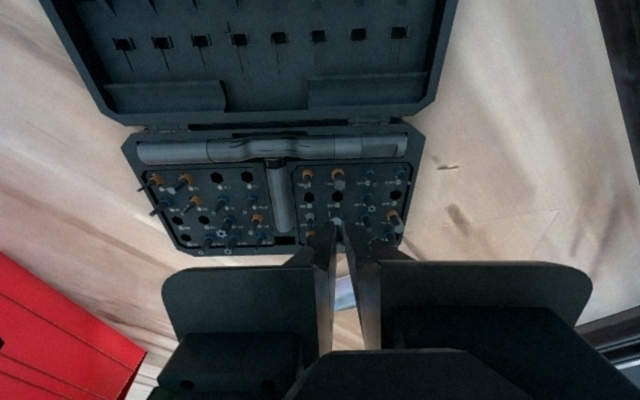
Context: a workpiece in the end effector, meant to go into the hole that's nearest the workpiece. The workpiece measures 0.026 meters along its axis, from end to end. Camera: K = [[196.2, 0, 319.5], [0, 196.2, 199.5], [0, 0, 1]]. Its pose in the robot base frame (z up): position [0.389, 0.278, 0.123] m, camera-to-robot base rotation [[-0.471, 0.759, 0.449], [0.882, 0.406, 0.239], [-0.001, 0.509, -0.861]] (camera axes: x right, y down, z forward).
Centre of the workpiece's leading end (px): (334, 211)
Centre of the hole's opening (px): (337, 196)
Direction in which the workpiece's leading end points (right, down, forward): [-0.02, -0.57, 0.82]
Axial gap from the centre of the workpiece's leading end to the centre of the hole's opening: 9 mm
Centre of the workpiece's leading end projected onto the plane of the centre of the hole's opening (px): (333, 203)
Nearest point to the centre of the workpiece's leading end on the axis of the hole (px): (338, 204)

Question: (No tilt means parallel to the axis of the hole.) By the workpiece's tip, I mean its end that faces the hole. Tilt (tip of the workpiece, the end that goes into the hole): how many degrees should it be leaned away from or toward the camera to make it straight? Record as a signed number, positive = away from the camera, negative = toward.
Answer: 4°

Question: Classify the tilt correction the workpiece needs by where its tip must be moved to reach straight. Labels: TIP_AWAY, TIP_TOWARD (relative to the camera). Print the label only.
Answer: TIP_AWAY

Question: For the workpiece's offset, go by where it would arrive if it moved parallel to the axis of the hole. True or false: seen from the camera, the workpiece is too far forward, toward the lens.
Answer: False

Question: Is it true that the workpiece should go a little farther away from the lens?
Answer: No

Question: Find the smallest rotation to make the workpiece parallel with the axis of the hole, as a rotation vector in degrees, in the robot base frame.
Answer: [3, -3, 0]

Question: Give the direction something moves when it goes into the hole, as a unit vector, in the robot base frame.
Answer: [0.00, 0.00, -1.00]

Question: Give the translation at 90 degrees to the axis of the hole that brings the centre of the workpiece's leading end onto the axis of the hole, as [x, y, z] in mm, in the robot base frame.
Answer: [-5.5, -0.3, 0.0]
